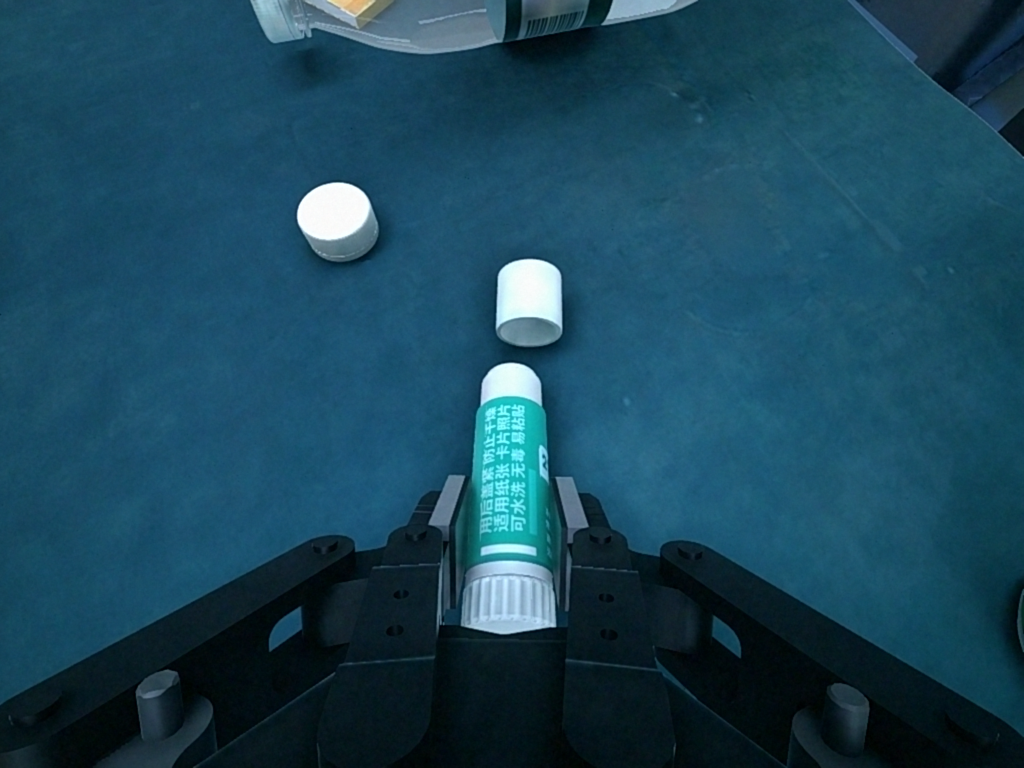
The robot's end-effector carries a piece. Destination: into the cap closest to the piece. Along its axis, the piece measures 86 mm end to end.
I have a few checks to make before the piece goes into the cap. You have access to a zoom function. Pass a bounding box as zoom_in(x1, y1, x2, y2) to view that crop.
zoom_in(350, 270, 670, 590)
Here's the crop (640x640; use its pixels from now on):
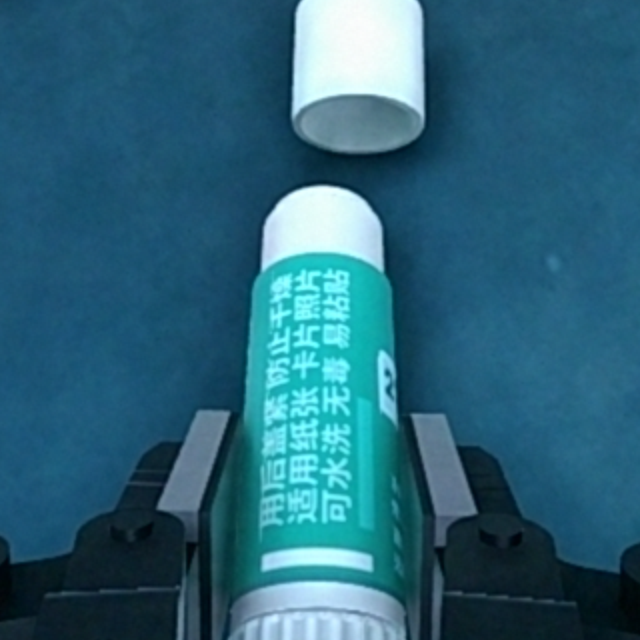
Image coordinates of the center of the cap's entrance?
[358, 125]
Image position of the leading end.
[323, 220]
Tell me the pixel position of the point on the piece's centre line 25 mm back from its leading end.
[321, 333]
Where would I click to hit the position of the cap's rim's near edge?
[359, 97]
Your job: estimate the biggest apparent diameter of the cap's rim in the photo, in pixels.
113 px
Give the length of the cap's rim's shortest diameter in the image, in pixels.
52 px
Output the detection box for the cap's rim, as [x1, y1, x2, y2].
[301, 98, 414, 150]
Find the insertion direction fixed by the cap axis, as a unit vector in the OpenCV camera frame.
[0.02, -0.93, 0.36]
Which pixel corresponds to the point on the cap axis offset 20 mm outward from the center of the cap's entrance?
[357, 223]
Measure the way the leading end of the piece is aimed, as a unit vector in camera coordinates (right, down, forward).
[0.01, -0.76, 0.65]
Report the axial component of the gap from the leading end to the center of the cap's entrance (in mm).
19.4 mm
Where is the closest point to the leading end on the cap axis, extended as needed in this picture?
[357, 220]
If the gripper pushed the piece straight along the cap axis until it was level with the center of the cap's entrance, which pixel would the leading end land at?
[325, 125]
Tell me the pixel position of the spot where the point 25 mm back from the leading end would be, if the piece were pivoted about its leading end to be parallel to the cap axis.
[319, 352]
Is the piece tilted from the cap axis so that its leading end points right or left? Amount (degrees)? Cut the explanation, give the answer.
Left, 1°
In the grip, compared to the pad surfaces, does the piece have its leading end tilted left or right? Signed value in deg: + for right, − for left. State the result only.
0
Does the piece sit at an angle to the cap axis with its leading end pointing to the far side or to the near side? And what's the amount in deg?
Far side, 19°
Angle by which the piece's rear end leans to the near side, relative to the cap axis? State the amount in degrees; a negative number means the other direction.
19
